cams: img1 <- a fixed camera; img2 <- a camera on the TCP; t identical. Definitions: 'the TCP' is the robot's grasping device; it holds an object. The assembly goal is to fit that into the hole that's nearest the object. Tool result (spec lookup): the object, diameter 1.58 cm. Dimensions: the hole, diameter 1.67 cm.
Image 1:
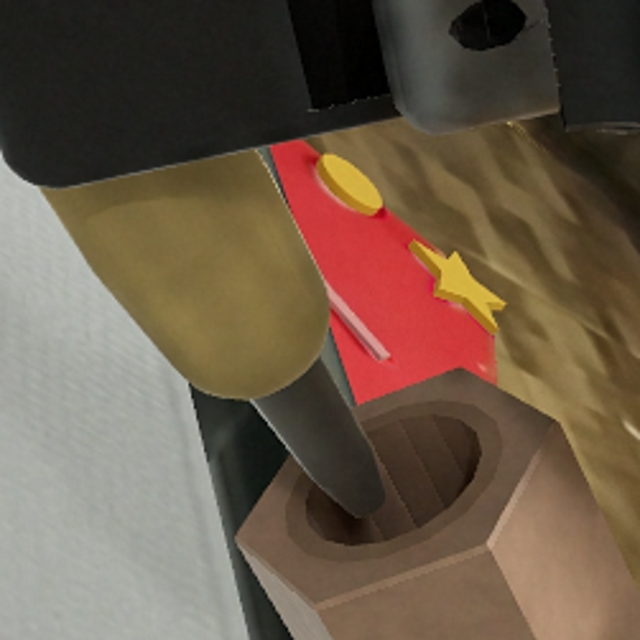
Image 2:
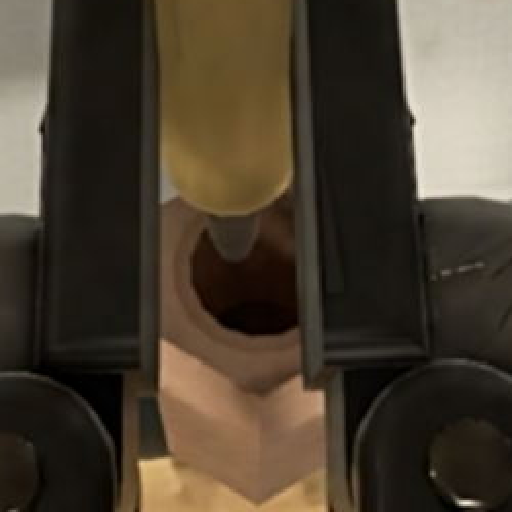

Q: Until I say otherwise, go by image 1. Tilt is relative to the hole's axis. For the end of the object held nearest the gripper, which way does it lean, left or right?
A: left

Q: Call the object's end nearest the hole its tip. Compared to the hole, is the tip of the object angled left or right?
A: Right.

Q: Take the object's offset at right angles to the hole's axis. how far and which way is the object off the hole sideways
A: 3 mm left

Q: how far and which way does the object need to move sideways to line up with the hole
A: 3 mm right

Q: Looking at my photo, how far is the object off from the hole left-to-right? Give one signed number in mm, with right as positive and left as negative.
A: -3 mm

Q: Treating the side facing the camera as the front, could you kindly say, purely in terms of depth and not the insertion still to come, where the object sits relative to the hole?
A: In front of it

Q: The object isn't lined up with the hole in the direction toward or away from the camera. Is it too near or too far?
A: Too near

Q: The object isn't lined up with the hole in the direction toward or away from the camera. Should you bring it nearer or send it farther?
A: Farther
